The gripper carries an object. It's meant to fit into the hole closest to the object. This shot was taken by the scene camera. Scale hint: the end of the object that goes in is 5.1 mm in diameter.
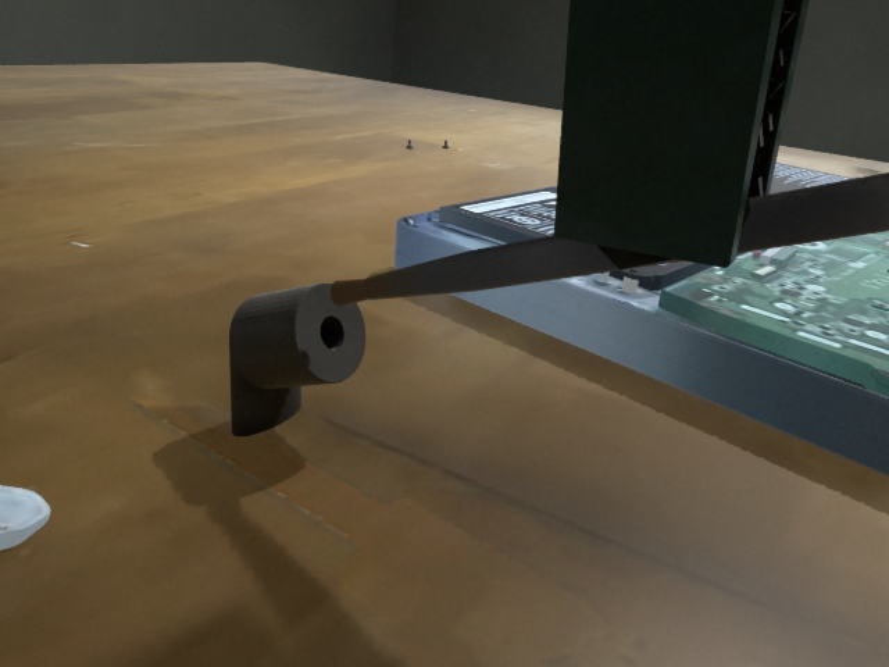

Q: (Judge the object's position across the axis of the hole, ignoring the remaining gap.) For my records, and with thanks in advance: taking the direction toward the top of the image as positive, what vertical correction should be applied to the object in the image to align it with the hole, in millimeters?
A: -7.5 mm

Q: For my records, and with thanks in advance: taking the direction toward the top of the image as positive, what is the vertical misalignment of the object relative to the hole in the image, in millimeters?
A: +7.5 mm

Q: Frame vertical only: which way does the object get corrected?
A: Toward the bottom

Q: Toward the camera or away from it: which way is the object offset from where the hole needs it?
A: Toward

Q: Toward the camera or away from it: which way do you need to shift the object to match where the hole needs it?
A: Away
